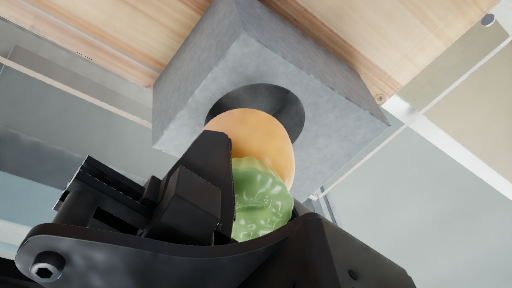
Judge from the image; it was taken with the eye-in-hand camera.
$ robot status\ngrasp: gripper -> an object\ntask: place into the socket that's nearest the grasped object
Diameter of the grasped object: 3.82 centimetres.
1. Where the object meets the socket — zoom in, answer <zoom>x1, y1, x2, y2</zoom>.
<zoom>80, 8, 360, 288</zoom>
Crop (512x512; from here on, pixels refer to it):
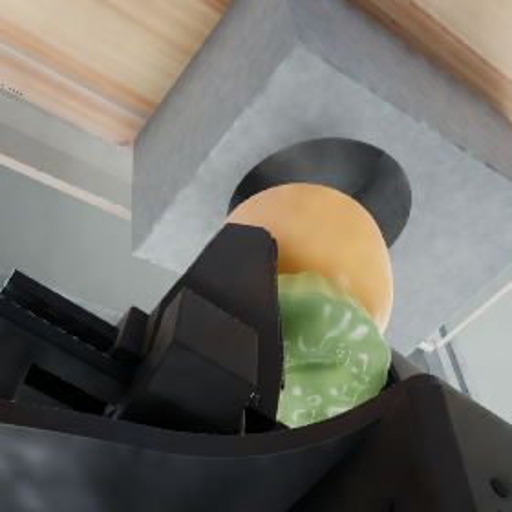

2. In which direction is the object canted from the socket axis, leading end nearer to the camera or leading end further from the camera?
Further

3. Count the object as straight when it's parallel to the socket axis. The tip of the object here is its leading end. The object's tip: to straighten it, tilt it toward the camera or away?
Toward, by 16°.

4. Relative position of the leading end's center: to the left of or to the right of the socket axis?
Left

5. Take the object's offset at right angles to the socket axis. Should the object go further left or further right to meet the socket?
right

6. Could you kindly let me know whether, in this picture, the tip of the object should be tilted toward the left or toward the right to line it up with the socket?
The tip should be tilted toward the left.

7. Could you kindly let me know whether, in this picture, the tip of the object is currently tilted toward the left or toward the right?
The tip is tilted toward the right.

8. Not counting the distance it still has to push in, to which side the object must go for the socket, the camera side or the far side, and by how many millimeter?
To the far side, 2 mm.

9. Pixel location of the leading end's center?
(299, 260)

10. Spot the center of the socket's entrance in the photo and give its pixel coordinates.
(321, 216)

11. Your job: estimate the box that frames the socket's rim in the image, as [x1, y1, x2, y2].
[226, 137, 411, 283]

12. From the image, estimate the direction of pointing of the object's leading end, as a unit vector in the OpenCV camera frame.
[-0.03, -0.48, 0.88]

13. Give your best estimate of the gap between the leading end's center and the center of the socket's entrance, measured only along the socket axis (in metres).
0.014

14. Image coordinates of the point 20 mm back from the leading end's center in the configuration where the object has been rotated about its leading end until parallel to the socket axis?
(314, 328)

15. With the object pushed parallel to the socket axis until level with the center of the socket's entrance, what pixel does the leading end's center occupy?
(290, 217)
